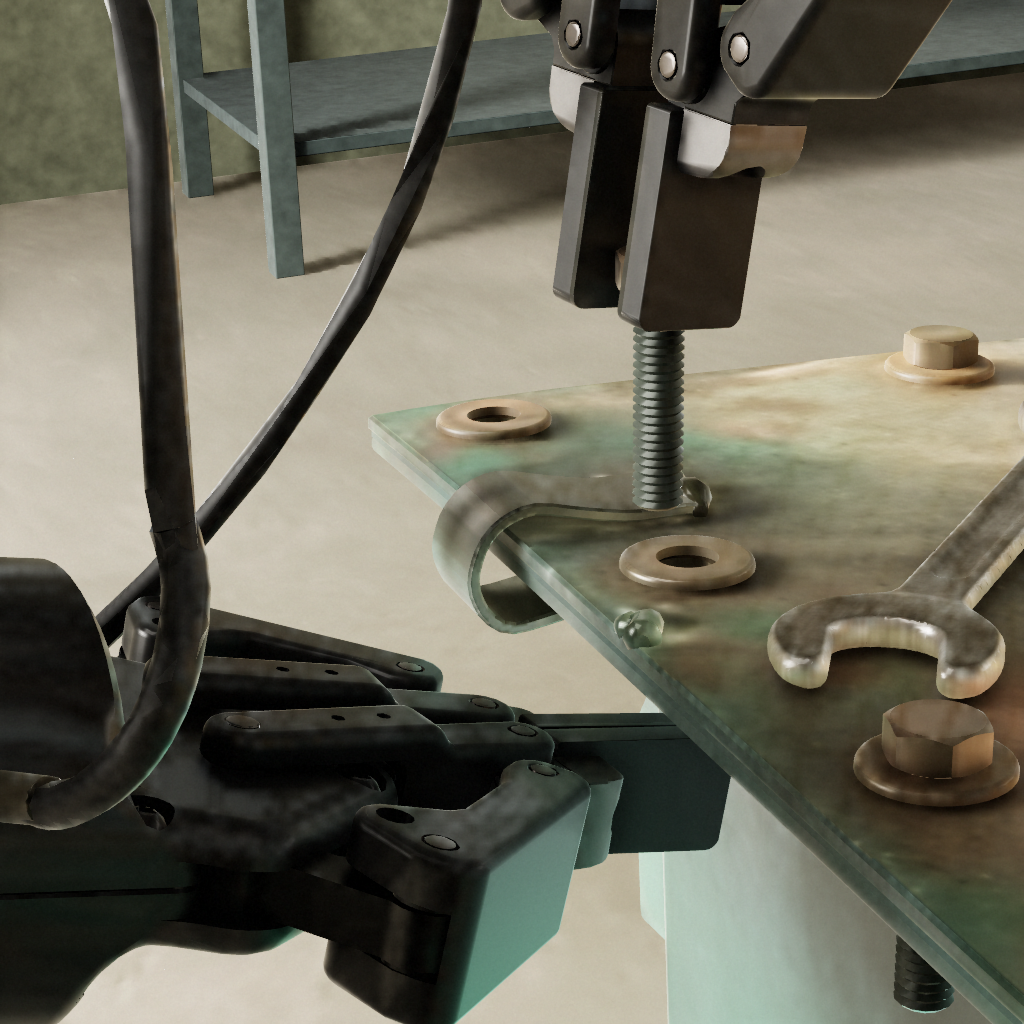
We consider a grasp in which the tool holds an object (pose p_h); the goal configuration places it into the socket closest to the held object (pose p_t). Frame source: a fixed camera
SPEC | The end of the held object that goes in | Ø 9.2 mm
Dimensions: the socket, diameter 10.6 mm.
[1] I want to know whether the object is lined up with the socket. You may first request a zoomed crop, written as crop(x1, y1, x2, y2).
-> crop(470, 270, 770, 570)
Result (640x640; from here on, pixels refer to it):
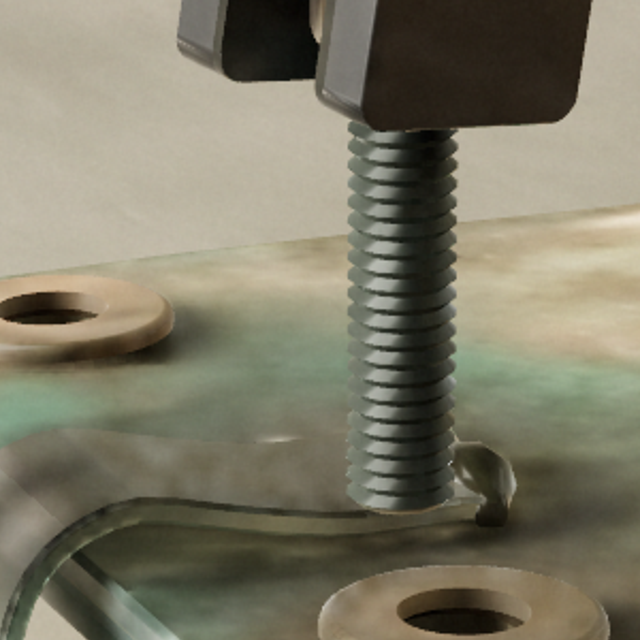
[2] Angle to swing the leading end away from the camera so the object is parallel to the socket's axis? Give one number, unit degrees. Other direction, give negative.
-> -1.3
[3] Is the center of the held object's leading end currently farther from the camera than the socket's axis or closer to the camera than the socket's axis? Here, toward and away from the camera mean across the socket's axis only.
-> Farther
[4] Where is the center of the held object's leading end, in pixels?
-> [400, 499]
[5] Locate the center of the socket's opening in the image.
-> [463, 612]
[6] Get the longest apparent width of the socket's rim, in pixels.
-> 135 px
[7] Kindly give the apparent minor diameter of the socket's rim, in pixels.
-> 46 px
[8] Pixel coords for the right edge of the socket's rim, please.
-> [532, 613]
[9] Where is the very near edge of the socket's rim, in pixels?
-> [463, 635]
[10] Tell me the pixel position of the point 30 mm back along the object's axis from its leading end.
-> [402, 155]
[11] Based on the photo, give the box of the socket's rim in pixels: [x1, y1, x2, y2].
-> [396, 588, 531, 635]
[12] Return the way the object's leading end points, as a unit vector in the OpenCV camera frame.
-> [0.01, 0.94, 0.35]
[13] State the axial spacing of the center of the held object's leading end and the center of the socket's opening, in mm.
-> 7 mm
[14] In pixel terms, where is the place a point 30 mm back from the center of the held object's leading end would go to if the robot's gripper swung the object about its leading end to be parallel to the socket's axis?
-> [405, 152]
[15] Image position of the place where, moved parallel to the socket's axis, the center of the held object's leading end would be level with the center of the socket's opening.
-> [399, 577]
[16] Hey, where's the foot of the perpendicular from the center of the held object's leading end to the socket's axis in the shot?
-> [465, 532]
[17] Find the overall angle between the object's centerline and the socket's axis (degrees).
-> 1.3 deg
